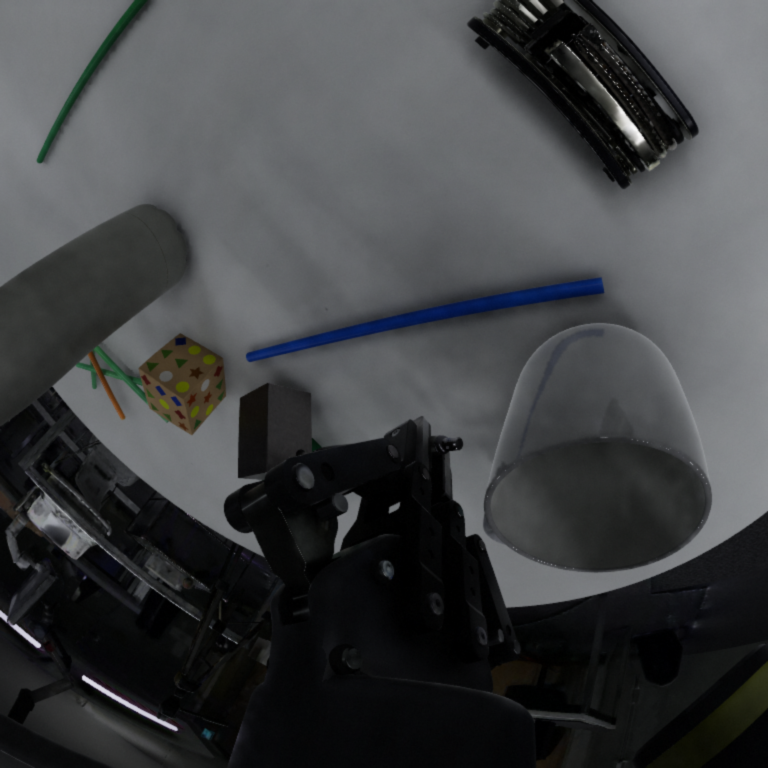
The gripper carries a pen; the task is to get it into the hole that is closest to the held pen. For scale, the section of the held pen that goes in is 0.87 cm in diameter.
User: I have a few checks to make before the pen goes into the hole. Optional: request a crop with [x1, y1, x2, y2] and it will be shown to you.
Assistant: [240, 400, 340, 500]
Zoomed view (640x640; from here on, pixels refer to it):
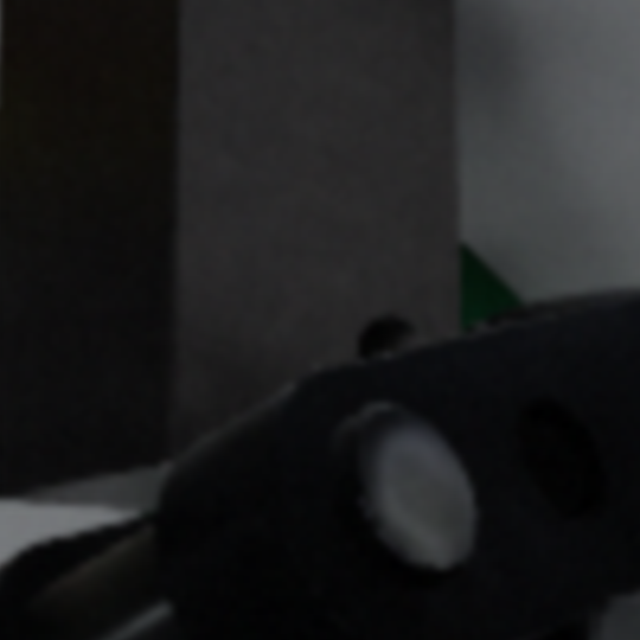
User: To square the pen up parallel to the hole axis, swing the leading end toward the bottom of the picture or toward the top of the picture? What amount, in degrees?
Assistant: Unclear from this view: somewhere between 23 degrees up and 10 degrees down. I'd look again from closer, or from another side.
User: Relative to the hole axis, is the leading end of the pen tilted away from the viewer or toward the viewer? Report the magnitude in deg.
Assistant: Can't tell exactly from this view: probably between 12 degrees toward and 21 degrees away. I'd look again from closer, or from another side.
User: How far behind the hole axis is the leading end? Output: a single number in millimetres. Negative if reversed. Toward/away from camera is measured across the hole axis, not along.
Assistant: +2.0
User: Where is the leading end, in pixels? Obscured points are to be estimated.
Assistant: x=476, y=338
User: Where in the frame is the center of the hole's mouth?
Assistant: x=393, y=359
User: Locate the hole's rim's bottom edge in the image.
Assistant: x=404, y=402
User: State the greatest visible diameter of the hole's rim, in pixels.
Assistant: 88 px
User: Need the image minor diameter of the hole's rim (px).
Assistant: 70 px
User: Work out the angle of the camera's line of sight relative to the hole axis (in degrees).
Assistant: 37 degrees
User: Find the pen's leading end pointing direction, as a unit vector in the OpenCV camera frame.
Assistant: [-0.59, 0.17, 0.79]
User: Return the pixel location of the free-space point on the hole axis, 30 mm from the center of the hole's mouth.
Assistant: x=561, y=318
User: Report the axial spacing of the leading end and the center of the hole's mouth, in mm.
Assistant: 12.9 mm
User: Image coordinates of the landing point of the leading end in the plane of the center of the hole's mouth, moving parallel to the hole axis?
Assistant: x=407, y=354
